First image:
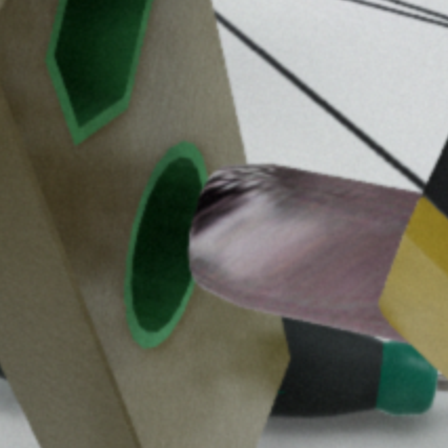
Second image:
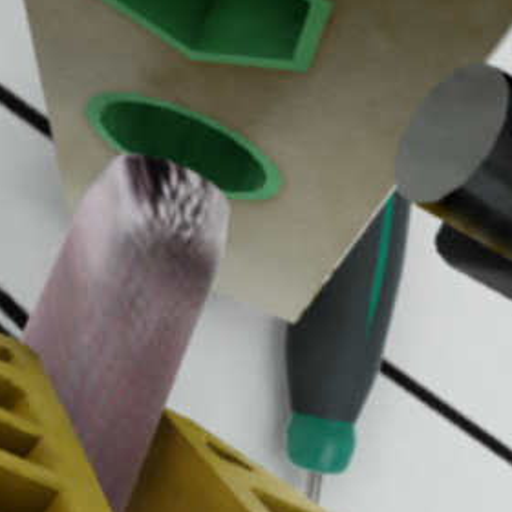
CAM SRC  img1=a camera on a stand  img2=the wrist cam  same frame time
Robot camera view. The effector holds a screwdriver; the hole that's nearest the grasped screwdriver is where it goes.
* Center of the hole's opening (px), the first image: (169, 245)
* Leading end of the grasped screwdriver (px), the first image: (201, 224)
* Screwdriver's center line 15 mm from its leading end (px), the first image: (310, 246)
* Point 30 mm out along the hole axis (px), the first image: (382, 289)
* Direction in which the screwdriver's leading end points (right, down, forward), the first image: [-0.95, -0.19, 0.25]
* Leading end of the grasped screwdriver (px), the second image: (174, 173)
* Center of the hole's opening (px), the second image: (181, 149)
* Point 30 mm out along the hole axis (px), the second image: (91, 356)
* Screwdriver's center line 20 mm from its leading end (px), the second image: (115, 318)
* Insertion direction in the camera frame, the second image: [0.39, -0.86, 0.32]
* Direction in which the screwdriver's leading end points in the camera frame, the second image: [0.38, -0.88, 0.29]
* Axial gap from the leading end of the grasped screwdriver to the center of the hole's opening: 5 mm
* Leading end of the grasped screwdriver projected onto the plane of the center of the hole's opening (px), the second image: (190, 138)
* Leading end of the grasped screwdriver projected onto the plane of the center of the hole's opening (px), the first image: (164, 216)

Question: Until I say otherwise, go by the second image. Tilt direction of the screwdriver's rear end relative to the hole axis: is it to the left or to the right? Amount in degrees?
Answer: 1 degree right

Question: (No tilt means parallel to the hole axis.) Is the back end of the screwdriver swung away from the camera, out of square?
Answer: Yes

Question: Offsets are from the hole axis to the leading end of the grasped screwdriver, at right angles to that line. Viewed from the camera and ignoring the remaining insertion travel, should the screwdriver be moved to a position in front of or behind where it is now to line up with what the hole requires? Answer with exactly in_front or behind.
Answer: behind

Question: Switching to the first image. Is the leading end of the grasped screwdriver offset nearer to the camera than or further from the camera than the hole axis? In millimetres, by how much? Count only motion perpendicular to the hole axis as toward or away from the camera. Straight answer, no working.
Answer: 4 mm nearer

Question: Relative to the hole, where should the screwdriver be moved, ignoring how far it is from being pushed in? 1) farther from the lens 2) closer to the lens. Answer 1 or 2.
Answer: 1
